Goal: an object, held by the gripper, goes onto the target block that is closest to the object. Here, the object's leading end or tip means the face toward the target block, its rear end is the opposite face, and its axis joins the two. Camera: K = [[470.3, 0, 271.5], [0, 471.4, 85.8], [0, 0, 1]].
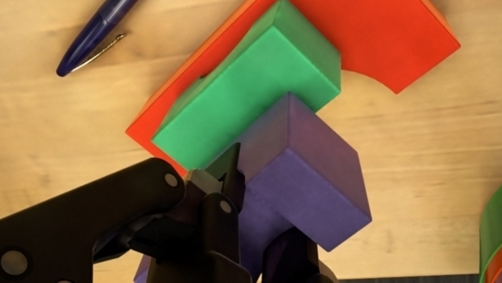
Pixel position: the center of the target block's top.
(239, 118)
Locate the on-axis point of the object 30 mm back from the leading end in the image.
(247, 232)
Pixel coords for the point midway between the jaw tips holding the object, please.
(257, 187)
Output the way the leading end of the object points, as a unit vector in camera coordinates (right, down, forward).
[0.06, -0.41, 0.91]
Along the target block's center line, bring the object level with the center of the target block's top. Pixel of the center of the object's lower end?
(259, 165)
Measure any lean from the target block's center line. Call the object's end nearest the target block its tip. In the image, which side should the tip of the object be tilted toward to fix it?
Right
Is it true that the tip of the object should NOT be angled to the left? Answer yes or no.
yes
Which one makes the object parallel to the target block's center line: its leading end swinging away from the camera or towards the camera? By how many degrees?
towards, 5.0°
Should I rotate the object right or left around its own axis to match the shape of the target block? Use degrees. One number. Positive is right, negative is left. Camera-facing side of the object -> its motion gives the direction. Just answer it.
+0.4
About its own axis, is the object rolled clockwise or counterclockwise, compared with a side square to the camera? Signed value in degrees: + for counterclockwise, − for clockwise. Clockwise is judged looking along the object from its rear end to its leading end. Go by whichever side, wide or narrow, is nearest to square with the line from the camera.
-35.6
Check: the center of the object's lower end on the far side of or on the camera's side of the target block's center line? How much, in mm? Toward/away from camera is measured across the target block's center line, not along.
far side, 20.0 mm
